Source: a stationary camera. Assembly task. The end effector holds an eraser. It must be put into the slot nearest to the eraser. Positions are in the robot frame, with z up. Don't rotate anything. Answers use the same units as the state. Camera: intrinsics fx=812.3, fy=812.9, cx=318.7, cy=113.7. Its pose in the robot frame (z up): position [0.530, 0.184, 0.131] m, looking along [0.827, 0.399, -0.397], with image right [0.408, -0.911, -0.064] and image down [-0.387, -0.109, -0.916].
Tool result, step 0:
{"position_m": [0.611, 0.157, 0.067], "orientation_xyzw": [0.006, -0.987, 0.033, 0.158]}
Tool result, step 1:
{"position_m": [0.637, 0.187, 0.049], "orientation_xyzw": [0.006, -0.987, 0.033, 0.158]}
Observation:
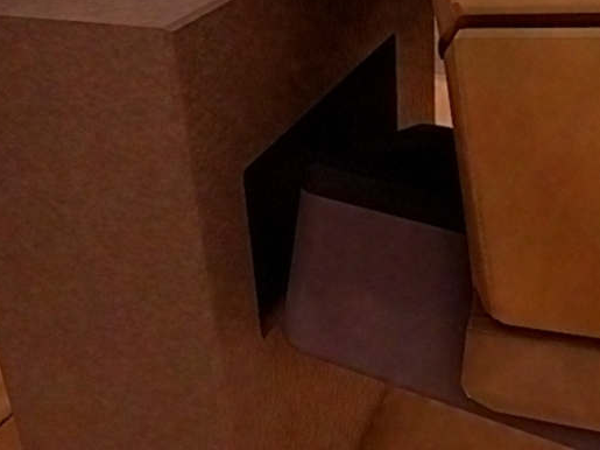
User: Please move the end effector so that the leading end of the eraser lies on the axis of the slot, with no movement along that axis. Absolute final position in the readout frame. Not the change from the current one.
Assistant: [0.640, 0.187, 0.056]
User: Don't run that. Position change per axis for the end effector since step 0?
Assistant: [0.026, 0.030, -0.018]
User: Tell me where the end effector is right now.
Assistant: [0.637, 0.187, 0.049]
